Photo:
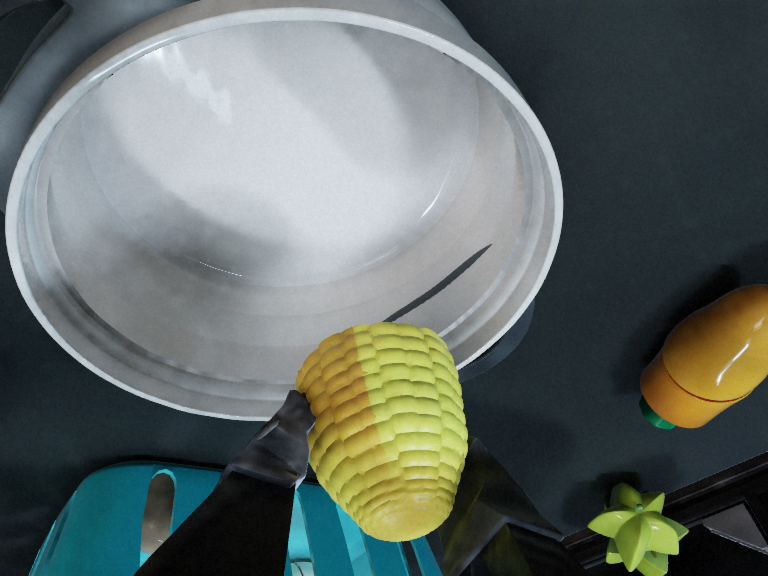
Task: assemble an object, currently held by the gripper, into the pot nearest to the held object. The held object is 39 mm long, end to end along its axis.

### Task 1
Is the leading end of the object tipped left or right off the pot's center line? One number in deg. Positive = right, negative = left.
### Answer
-1.4

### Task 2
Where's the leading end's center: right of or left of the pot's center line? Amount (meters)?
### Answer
right, 0.0117 m

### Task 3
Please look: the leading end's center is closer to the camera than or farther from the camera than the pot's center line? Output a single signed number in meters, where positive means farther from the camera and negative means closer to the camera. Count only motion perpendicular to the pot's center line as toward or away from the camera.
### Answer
0.0217

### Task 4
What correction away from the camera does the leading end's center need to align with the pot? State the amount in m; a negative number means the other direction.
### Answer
-0.0217

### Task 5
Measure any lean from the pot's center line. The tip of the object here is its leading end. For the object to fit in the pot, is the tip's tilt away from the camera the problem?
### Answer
Yes
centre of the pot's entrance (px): (306, 276)
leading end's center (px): (373, 371)
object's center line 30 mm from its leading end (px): (399, 487)
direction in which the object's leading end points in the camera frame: [-0.19, -0.68, 0.71]
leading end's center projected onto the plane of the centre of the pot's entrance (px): (365, 330)
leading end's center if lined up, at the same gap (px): (311, 319)
